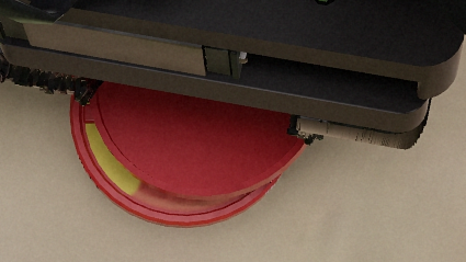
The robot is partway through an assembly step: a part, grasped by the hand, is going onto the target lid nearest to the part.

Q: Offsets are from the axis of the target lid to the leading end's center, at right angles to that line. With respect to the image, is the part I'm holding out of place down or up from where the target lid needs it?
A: up

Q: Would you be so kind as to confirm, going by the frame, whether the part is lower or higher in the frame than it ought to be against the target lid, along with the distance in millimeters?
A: Higher, 4 mm

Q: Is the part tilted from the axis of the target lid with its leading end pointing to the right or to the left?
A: right

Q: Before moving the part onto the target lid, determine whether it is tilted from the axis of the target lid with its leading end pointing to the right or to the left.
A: right

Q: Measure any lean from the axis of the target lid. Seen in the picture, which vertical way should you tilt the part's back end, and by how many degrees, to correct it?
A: Down, 5°

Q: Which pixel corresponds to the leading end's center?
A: (207, 86)

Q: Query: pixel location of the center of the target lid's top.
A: (184, 110)

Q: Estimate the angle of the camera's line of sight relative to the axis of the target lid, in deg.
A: 12 deg

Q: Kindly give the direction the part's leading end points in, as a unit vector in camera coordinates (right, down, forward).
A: [0.14, 0.24, 0.96]

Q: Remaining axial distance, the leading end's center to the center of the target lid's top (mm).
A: Unclear from nearly end-on: about 0 to 38 mm. A look from the side would help.

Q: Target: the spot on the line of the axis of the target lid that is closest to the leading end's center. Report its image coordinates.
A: (185, 103)
